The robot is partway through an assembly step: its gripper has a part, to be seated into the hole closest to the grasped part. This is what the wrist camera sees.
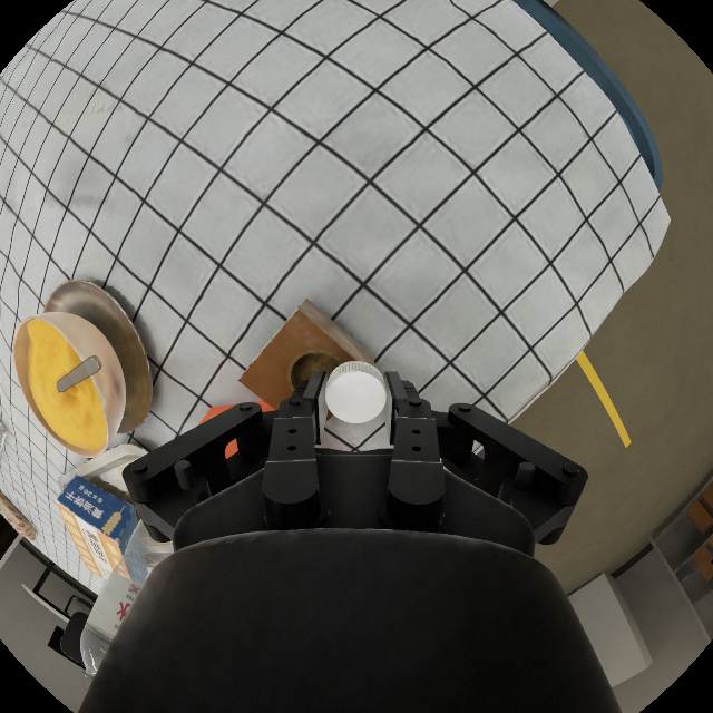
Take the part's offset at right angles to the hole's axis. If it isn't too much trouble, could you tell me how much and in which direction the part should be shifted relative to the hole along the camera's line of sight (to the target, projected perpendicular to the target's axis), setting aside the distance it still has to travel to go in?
5.7 mm away from the camera
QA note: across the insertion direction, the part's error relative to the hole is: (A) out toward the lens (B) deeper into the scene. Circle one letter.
A
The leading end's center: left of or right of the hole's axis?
right
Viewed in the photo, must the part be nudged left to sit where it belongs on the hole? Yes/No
Yes
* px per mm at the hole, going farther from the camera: 1.6
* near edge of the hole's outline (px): (320,352)
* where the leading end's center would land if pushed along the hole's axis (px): (356,374)
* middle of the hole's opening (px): (318,378)
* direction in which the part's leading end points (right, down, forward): [0.00, -0.36, 0.93]
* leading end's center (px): (355,387)
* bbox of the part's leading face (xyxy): [327, 360, 384, 411]
